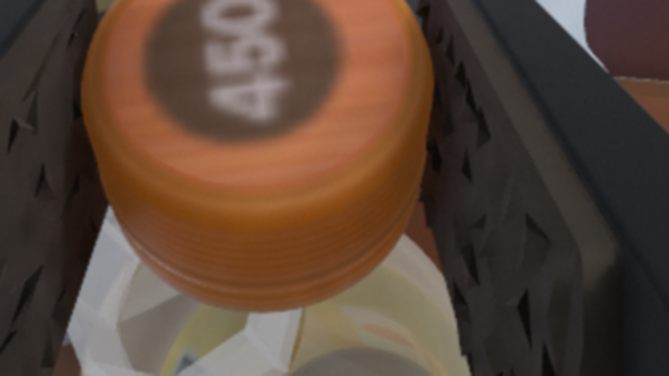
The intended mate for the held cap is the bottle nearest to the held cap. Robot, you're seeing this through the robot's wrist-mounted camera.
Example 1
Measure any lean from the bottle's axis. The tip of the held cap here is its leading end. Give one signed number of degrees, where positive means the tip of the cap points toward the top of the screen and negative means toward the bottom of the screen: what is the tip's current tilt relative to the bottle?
-3

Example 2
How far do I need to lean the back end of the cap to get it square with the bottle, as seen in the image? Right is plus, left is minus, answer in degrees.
-11°

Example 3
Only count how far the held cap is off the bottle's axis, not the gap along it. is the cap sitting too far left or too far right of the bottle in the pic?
too far right

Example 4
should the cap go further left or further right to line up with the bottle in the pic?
further left

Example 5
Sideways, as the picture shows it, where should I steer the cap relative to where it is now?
Further left

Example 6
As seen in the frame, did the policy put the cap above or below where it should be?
Above

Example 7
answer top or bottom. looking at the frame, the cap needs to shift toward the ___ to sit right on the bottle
bottom

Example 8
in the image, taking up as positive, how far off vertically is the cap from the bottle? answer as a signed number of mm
+6.5 mm
